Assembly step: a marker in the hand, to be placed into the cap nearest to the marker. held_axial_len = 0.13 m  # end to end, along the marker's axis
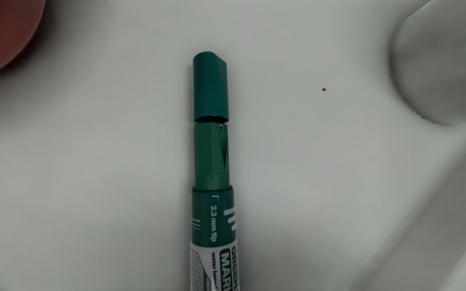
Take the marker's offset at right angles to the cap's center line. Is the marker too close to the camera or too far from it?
Too close

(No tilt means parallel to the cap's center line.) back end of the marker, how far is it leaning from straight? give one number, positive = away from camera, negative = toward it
+3°

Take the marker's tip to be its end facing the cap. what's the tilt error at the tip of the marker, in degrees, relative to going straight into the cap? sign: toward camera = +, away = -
+3°
